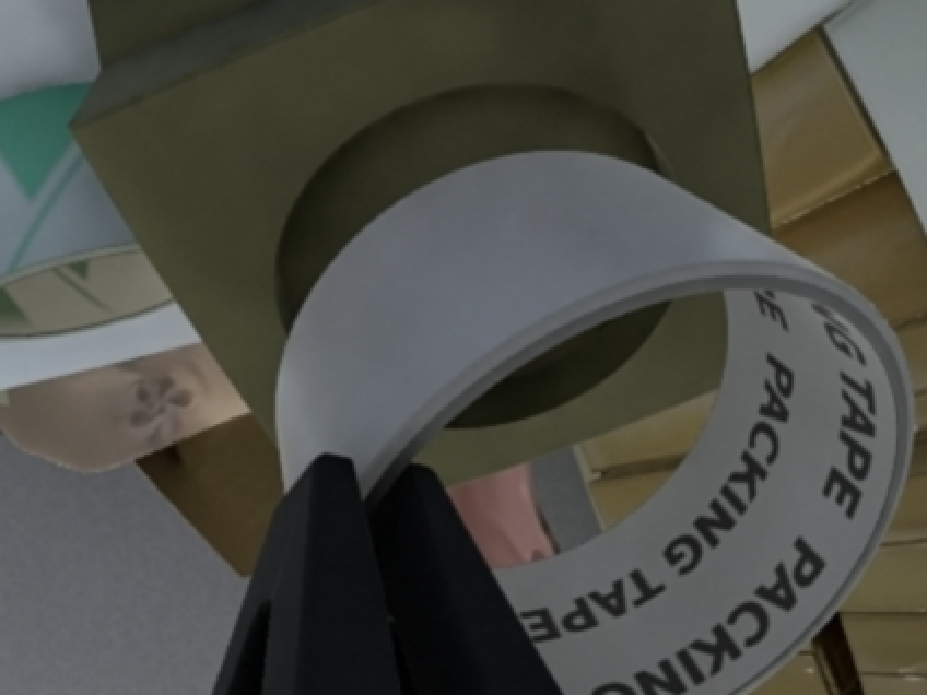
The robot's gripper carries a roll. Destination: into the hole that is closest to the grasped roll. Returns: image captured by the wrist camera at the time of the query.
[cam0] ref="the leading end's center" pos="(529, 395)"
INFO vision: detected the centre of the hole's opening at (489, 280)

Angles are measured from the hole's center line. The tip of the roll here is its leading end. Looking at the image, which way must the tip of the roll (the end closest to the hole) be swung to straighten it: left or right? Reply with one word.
right

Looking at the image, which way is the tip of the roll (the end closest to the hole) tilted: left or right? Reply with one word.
left

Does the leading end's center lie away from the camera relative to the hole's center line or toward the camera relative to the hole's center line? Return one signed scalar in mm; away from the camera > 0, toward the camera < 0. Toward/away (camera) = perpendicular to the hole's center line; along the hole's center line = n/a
-0.6

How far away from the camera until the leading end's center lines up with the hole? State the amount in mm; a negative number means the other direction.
+0.6

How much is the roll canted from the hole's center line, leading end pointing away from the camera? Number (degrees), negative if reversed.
+11
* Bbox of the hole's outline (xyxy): [275, 83, 685, 428]
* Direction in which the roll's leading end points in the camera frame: [-0.20, -0.27, 0.94]
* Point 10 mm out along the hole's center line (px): (499, 311)
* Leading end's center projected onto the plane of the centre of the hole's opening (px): (491, 277)
